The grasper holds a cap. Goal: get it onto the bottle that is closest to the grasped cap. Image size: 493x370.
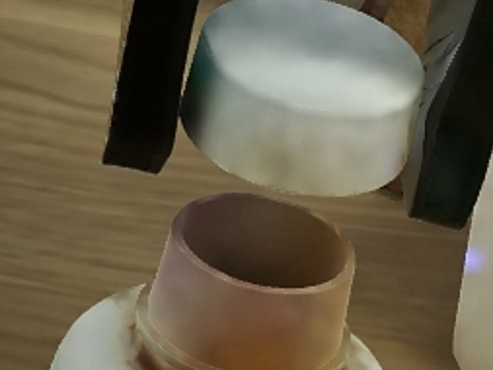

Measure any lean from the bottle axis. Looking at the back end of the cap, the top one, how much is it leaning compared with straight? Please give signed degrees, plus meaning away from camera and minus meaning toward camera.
-3°

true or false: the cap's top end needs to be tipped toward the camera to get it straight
false

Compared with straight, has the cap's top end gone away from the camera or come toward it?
Toward

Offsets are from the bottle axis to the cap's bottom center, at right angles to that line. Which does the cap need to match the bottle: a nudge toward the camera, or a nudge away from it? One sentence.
It needs a nudge toward the camera.
